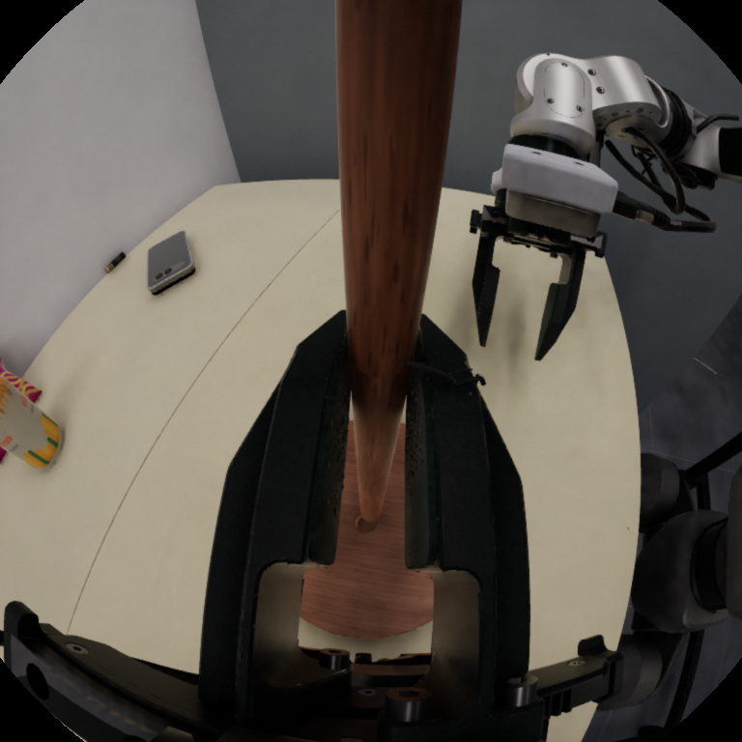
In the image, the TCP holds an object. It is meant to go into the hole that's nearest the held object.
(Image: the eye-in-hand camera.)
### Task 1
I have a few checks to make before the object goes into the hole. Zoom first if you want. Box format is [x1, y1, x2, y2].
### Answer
[320, 470, 420, 570]
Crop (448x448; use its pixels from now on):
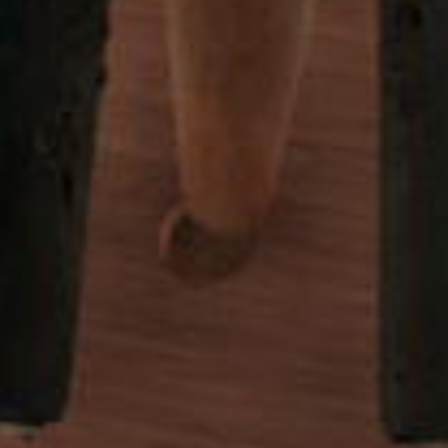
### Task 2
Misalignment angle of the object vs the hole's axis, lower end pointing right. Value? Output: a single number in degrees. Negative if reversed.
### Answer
-5
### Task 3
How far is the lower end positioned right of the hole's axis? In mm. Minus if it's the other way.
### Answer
3
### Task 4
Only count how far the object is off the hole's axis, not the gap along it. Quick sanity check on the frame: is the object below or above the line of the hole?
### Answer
Above
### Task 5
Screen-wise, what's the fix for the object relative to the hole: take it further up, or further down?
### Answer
Take it further down on the screen.
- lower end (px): (227, 191)
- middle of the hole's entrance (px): (204, 236)
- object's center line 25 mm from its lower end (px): (229, 153)
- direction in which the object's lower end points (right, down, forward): [-0.01, 0.58, 0.81]
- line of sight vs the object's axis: 11 degrees
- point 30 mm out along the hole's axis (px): (180, 196)
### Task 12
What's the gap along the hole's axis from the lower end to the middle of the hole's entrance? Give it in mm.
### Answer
Unclear when looking along the axis: about 0 to 15 mm. A side view would help.
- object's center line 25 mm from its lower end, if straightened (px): (210, 152)
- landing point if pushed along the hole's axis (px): (228, 195)
